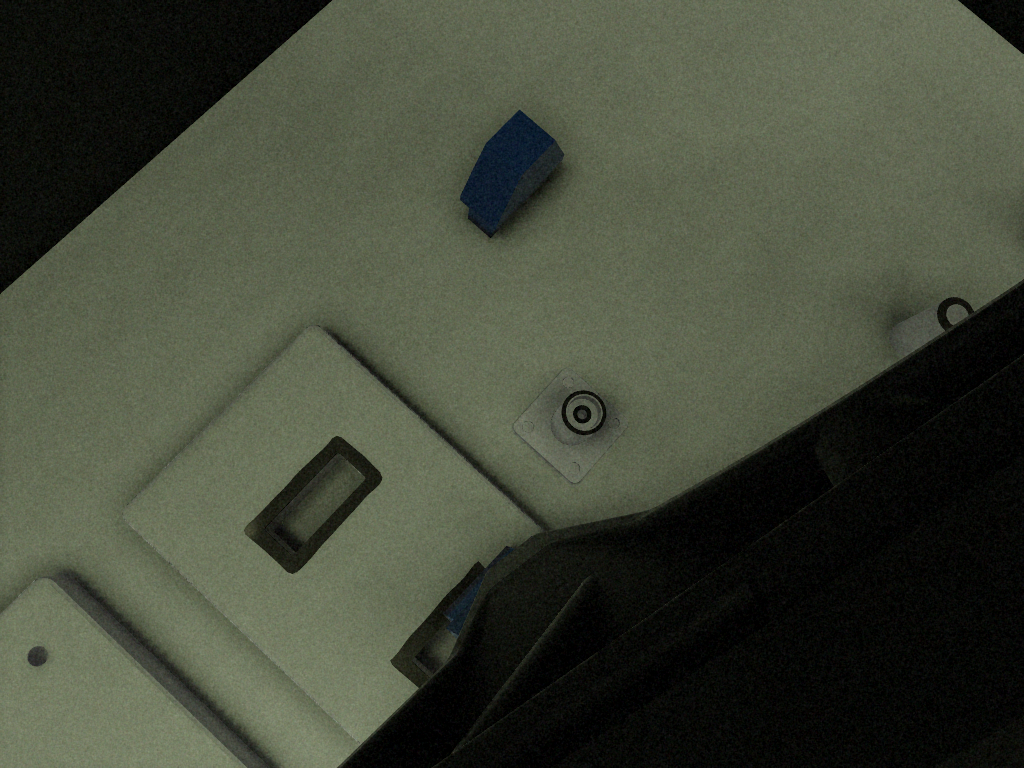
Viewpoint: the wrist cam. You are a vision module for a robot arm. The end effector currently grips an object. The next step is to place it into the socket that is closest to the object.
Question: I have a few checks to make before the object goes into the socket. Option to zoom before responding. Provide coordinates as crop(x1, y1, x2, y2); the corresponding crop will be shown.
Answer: crop(380, 448, 700, 768)
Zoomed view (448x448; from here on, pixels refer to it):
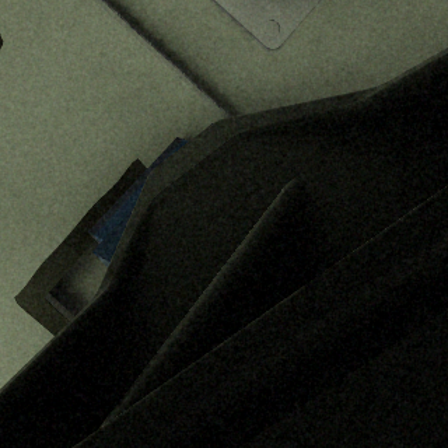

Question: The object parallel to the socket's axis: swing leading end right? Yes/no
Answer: Yes

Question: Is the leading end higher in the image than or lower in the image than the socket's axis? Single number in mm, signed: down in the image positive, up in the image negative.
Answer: -8.2

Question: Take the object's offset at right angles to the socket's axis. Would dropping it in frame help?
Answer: Yes
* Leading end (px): (153, 205)
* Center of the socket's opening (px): (120, 268)

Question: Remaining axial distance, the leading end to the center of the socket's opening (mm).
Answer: Hard to tell from nearly end-on: probably 0 to 10 mm. A look from the side would help.
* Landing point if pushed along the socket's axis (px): (151, 204)
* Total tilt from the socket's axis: 20 deg
